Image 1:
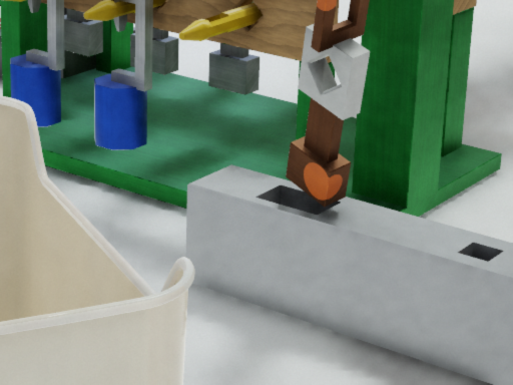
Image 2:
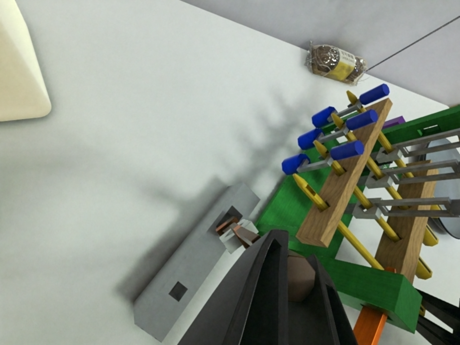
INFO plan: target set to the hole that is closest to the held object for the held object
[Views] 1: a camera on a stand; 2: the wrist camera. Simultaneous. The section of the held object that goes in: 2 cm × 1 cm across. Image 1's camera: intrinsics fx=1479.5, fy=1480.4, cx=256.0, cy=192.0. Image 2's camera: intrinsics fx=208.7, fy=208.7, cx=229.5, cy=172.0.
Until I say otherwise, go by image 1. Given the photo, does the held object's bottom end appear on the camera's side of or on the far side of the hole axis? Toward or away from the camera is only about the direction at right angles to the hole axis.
camera's side

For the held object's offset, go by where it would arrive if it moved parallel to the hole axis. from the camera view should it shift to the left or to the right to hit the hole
to the left

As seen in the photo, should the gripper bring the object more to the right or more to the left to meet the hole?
It should bring it more to the left.

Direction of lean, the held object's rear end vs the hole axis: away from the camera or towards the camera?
towards

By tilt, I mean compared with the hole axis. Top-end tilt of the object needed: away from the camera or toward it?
The top end needs tilting 17° away from the camera.

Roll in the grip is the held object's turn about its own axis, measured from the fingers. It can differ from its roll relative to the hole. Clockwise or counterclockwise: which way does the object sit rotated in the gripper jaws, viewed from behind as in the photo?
Clockwise

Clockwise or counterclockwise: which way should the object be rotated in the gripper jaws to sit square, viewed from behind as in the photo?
Counterclockwise

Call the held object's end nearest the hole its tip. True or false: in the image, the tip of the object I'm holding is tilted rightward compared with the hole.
False

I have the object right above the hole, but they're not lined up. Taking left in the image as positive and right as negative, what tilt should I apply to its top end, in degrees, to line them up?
4°

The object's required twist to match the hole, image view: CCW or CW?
CCW

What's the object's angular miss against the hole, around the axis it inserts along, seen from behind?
13 degrees clockwise

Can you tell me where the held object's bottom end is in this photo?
[315, 187]

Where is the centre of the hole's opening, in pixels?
[298, 199]

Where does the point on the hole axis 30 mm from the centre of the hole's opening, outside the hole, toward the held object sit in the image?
[302, 117]

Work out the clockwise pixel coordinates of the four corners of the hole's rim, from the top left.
[255, 197], [280, 184], [341, 202], [316, 215]

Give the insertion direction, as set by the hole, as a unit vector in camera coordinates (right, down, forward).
[-0.04, 0.93, 0.36]

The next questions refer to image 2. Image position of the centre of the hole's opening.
[229, 221]

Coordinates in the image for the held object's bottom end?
[227, 227]

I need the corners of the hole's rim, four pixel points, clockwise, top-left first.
[232, 205], [243, 215], [227, 237], [215, 226]

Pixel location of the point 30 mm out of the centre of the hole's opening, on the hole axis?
[246, 222]

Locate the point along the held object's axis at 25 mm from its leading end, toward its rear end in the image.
[232, 230]

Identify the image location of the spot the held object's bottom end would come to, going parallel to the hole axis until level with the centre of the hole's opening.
[224, 226]

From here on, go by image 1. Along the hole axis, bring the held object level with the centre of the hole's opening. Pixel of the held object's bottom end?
[314, 205]
